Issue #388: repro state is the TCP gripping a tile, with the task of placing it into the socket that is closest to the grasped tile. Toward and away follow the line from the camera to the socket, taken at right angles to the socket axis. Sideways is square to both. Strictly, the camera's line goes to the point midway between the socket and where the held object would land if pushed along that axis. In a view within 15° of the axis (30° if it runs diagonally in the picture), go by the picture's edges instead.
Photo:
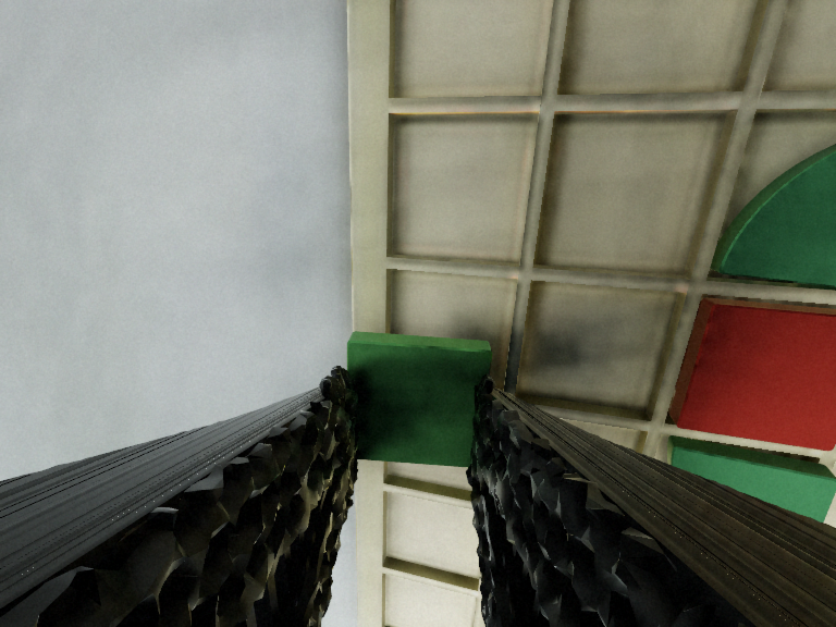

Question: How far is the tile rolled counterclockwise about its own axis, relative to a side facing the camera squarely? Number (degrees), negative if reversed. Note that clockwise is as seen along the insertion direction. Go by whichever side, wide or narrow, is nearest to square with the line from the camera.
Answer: 0
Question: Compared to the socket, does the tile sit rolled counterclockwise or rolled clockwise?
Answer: Clockwise
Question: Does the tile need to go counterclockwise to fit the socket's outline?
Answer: Yes
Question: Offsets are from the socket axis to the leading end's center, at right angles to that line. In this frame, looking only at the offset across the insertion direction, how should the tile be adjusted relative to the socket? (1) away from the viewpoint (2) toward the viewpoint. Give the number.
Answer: 2
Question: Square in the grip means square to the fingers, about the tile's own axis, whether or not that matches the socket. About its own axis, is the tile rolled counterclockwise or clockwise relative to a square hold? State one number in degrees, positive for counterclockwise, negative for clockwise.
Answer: -2
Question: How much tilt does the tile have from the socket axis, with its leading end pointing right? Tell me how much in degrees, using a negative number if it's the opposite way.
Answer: -11
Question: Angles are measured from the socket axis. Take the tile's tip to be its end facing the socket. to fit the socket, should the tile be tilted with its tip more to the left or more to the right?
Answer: right
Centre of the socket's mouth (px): [445, 335]
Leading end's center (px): [416, 395]
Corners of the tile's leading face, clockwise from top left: [351, 330], [489, 340], [474, 453], [351, 443]
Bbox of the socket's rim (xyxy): [384, 266, 518, 401]
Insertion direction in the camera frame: [0.24, -0.31, 0.92]
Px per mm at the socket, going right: 4.6
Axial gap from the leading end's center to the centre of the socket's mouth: 11.3 mm
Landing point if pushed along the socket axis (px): [428, 369]
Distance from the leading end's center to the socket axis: 9.5 mm
